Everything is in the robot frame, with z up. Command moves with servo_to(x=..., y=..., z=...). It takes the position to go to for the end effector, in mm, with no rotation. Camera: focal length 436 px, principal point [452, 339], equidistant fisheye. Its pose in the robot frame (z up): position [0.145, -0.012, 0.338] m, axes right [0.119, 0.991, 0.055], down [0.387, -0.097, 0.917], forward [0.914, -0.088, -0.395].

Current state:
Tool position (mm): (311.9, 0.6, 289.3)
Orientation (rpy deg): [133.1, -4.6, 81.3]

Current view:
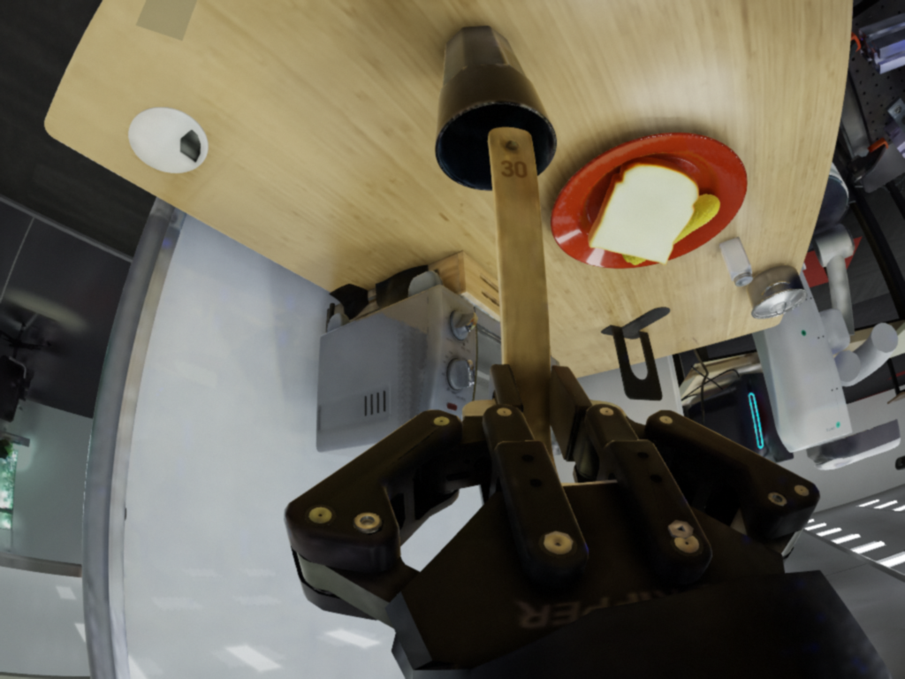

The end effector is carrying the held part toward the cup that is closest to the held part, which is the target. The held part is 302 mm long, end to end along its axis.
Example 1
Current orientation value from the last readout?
[133.1, -4.6, 81.3]

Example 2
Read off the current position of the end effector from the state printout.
(311.9, 0.6, 289.3)
